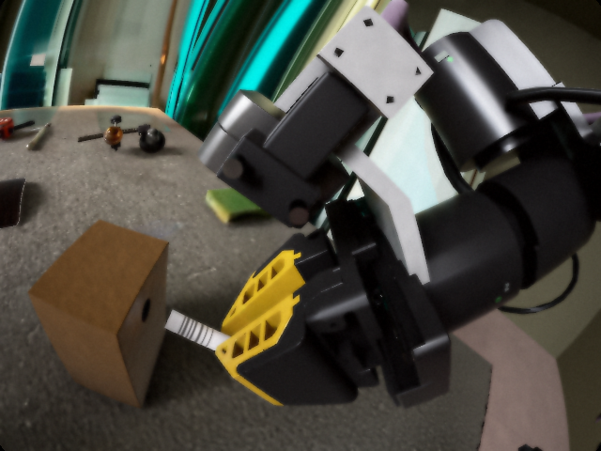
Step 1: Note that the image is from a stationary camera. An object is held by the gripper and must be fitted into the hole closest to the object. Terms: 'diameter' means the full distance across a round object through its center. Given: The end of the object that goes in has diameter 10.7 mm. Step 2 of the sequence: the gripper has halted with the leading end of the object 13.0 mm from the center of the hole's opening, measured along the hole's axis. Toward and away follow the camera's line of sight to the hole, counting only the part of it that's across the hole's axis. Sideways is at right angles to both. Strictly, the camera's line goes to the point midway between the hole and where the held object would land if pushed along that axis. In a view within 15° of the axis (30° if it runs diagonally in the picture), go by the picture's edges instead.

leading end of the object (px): (168, 318)
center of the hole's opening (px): (146, 310)
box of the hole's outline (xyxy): [141, 298, 150, 322]
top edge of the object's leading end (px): (172, 309)
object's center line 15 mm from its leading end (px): (193, 330)
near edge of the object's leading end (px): (168, 318)
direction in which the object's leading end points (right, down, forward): [-0.83, -0.48, -0.28]
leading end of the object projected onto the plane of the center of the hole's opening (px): (146, 311)
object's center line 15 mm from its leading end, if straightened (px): (195, 326)

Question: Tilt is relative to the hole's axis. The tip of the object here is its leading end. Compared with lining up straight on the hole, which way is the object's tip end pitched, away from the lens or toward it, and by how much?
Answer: Toward the lens, 10°

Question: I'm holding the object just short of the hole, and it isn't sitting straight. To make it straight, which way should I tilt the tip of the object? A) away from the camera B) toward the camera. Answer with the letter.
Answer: A

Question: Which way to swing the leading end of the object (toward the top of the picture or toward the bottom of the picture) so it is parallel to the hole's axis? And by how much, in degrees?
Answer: 11 degrees down

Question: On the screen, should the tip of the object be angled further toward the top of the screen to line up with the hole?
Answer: No
